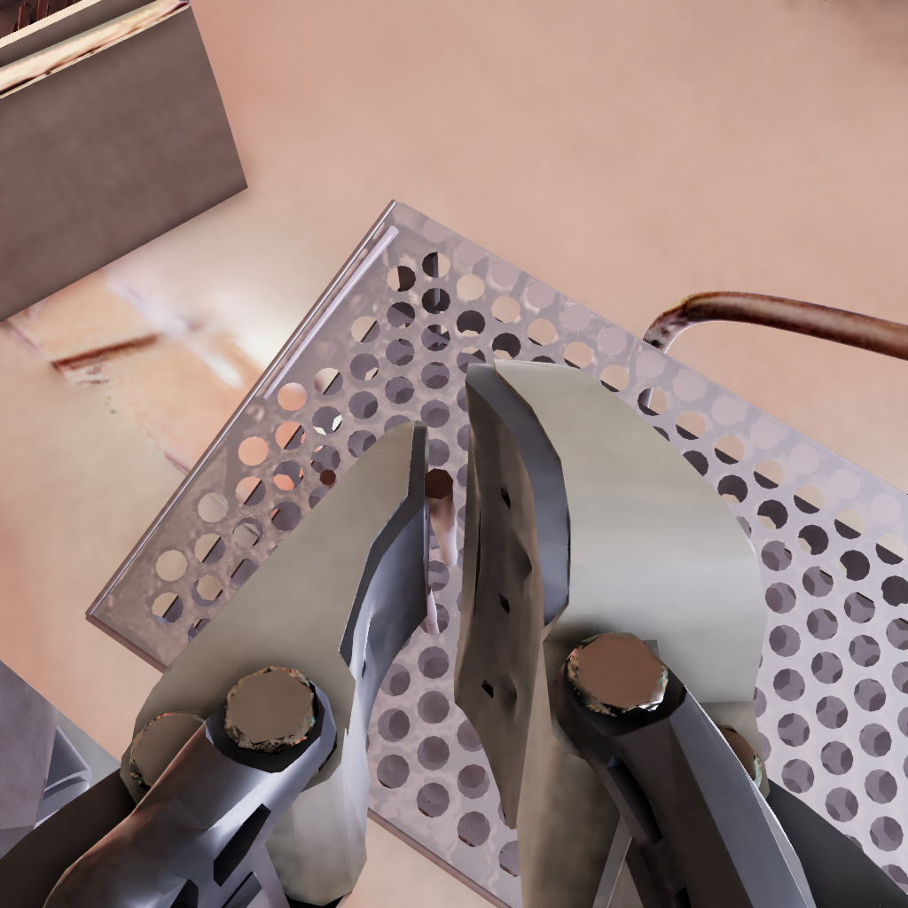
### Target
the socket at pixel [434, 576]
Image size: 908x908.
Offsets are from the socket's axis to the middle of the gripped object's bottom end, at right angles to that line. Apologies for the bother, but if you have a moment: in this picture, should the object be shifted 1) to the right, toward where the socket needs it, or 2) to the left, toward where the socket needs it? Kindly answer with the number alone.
2
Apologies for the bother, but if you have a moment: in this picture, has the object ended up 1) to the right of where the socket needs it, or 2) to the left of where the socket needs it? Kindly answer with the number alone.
1
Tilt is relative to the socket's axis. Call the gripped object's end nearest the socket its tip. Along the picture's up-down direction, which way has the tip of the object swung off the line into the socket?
Upward
